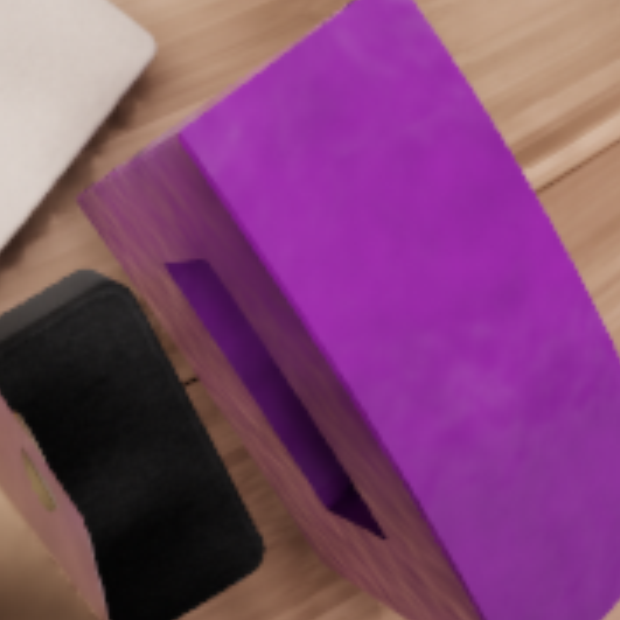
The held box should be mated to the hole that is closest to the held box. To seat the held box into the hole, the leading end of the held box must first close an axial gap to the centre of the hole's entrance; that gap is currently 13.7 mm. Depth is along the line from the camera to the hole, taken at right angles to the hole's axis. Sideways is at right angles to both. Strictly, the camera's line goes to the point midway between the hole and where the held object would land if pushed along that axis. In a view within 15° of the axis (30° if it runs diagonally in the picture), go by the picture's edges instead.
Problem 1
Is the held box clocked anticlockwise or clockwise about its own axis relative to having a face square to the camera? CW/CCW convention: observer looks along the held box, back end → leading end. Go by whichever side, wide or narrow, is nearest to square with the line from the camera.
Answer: Clockwise
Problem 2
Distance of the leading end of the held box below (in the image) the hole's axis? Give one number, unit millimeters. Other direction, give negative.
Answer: -9.3
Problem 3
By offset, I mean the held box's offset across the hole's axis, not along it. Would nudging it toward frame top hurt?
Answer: Yes
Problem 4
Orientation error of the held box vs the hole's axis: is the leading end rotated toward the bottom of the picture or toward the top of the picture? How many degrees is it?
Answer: Down, 5°
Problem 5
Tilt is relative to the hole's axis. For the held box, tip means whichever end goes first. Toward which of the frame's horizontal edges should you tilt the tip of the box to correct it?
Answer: Toward the top edge
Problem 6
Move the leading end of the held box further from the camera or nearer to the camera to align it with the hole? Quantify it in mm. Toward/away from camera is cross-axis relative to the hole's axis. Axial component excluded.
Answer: Unclear from this view: probably between 9.0 mm nearer and 3.0 mm further. A closer look or another angle would help.
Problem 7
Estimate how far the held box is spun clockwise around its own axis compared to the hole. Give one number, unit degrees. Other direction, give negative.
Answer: 6
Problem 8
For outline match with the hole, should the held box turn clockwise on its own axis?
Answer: No
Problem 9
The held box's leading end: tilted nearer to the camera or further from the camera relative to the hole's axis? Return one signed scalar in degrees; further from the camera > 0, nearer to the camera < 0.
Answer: -1
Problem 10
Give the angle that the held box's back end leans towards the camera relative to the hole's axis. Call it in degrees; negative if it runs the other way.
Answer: -1
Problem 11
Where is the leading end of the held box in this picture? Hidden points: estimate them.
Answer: (185, 406)
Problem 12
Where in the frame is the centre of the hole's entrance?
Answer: (275, 399)
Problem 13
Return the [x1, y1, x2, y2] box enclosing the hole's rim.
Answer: [162, 258, 389, 542]
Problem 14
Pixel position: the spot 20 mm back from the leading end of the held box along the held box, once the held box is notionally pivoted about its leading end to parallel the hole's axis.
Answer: (96, 473)
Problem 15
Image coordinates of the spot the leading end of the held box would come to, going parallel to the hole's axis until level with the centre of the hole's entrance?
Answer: (243, 361)
